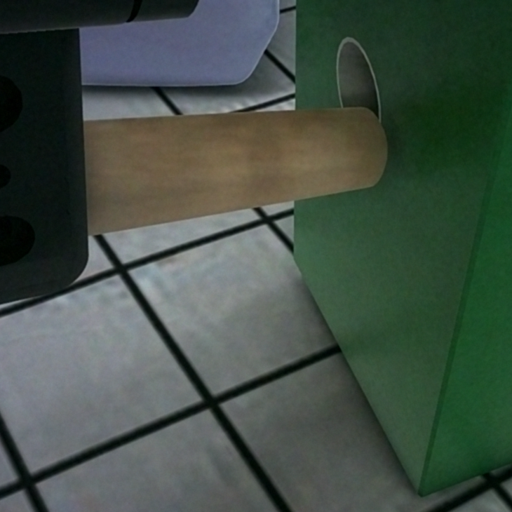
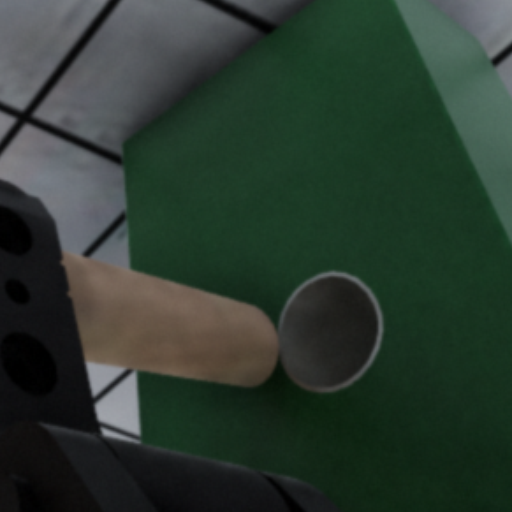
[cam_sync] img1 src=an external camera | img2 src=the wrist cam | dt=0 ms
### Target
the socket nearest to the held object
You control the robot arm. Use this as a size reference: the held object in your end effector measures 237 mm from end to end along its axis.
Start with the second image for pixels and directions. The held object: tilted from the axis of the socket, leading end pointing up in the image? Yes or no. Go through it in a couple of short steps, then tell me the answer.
Leading end at [252, 346]
20 mm back along its center line: [152, 323]
If it were straight, that would be at [157, 292]
The difference has a component of 28.3 px down in the image
At about 6.74 px/mm, that's 28.3 / 6.74 = 4.2 mm
Its rear end leans asin(4.2 / 20) = 12° that way, so its leading end points up in the image
So: yes
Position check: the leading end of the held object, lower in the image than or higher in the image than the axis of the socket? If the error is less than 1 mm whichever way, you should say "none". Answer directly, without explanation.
lower
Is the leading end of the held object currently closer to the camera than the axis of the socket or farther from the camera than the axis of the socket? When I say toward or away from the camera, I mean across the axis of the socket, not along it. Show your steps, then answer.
The second image: leading end at [252, 346], socket at [326, 329]
The first image: leading end at [370, 147], socket at [357, 96]
Let g be the gap along the axis, d the offset away from the second image's camera, and s the offset downward in the second image
s ≈ 7.8 mm
In the second image it looks 7.7 mm out along the axis: 0.69 g + 0.72 d - 0.03 s = 7.7
In the first image it looks 7.9 mm across the axis (down is positive): 1.0 d - 0.05 s = 7.9
Solving: g = 2.8 mm, d = 8.3 mm
So: farther
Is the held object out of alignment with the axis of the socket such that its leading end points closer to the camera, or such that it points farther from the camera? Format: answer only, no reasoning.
farther
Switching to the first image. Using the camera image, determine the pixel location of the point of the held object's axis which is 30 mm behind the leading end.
[188, 168]
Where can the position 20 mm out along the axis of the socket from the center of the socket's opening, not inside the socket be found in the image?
[239, 119]
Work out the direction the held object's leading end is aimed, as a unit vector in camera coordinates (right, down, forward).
[0.80, -0.21, 0.56]
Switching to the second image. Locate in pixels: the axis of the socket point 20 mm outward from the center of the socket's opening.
[229, 273]
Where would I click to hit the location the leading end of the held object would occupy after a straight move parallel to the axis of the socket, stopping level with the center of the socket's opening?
[264, 353]
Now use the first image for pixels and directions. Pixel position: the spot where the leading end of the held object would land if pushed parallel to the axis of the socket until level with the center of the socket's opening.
[386, 143]
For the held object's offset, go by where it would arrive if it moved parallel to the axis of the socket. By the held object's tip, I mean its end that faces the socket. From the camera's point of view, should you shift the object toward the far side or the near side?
The far side
